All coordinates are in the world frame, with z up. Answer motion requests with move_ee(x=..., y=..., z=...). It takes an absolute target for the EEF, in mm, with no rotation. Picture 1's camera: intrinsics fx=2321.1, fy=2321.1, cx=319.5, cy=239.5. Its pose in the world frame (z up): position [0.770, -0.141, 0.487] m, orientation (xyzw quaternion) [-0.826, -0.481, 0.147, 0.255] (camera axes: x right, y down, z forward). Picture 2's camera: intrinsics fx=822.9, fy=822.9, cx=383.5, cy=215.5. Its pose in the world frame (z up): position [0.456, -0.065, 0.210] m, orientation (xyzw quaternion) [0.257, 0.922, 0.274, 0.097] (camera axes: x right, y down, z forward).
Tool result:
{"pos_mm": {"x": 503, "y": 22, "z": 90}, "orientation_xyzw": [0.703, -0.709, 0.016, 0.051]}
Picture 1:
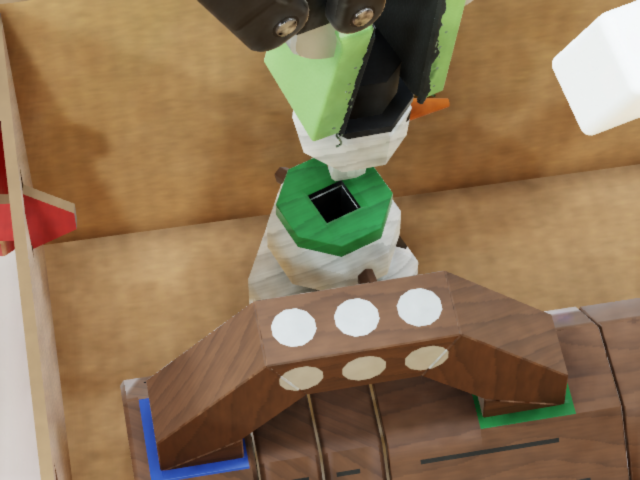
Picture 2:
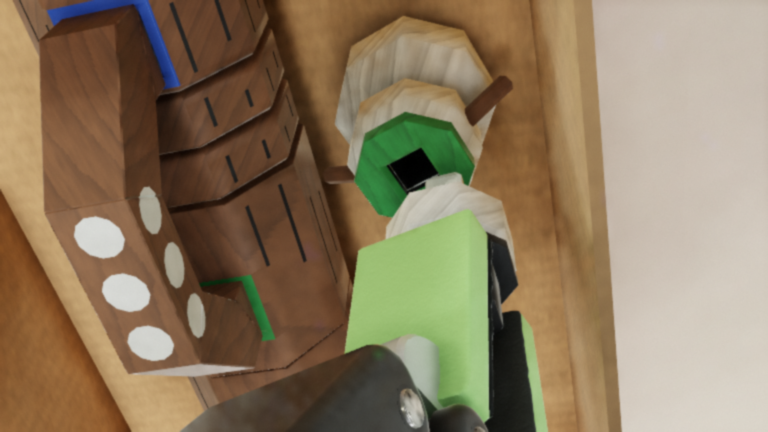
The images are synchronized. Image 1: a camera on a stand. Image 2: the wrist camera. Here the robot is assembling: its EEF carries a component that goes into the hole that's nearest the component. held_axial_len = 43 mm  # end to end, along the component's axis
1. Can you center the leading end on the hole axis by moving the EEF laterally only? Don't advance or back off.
move_ee(x=508, y=17, z=90)

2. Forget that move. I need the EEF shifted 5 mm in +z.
move_ee(x=503, y=22, z=95)

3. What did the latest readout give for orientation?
[0.703, -0.709, 0.016, 0.051]
